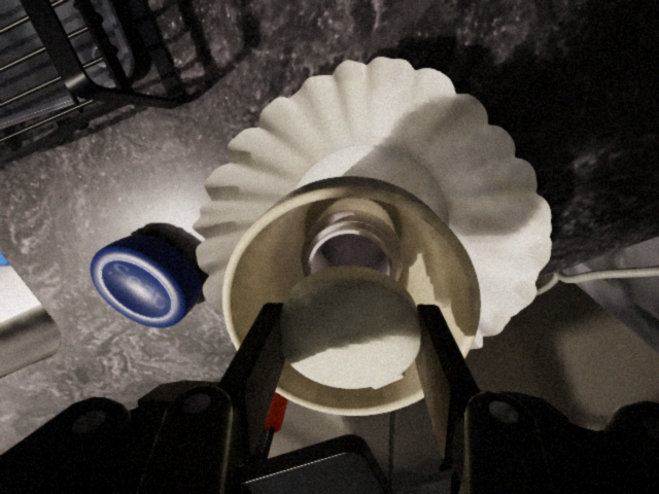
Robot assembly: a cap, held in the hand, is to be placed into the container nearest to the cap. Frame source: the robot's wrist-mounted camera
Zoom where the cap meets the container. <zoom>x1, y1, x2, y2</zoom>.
<zoom>80, 84, 490, 494</zoom>
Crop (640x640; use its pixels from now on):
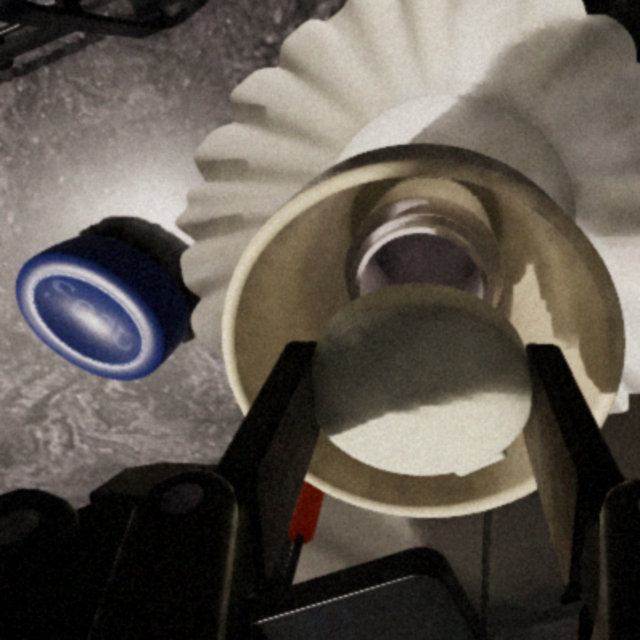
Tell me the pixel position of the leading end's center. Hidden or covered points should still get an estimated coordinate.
(419, 373)
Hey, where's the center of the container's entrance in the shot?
(417, 360)
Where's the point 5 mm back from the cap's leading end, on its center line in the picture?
(419, 390)
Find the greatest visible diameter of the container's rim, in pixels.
377 px
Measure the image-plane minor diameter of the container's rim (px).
329 px
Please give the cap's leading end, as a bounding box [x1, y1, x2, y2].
[313, 282, 527, 448]
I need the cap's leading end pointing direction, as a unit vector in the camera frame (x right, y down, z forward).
[0.06, -0.48, 0.88]
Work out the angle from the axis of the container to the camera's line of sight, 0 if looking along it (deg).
30 deg
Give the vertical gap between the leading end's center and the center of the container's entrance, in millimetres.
5.5 mm
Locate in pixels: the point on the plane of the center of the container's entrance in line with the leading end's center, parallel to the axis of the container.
(419, 359)
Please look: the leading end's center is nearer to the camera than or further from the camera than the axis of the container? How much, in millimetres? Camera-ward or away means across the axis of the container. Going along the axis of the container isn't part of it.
nearer, 0.3 mm
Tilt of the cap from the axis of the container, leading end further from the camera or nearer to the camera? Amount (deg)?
nearer, 10 deg
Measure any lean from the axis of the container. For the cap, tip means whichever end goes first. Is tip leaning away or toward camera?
toward
